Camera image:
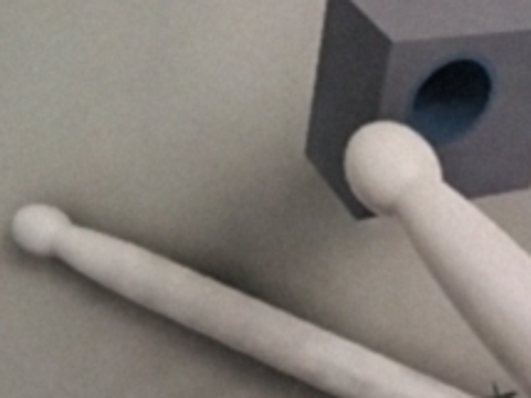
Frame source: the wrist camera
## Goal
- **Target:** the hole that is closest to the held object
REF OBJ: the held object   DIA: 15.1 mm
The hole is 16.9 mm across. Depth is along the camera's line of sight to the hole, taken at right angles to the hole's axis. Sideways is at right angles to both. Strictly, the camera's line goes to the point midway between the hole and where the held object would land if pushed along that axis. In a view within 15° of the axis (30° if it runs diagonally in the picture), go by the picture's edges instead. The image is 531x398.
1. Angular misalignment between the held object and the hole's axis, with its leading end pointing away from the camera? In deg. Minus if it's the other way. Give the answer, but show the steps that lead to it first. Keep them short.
If it were straight, the held object would be seen about 44° from end-on
It's seen about 51° from end-on
Its rear end leans 51 - 44 = 7° away from the camera, so its leading end points towards the camera
Answer: -7

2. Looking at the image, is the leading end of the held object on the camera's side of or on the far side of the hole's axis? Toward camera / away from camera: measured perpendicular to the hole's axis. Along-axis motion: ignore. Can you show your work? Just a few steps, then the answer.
Leading end at x=362, y=137, hole at x=451, y=100
Gap along the axis ≈ 2.9 mm
Pushed straight in, it lands at x=355, y=128
Its miss has a component of 45.4 px towards the camera
Scale that way ≈ 3.96 px/mm
Offset = 45.4 / 3.96 = 11.5 mm
Answer: Camera's side
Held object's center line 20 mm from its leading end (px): x=425, y=208
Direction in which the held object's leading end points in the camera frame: [-0.57, -0.62, 0.54]
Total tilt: 7°
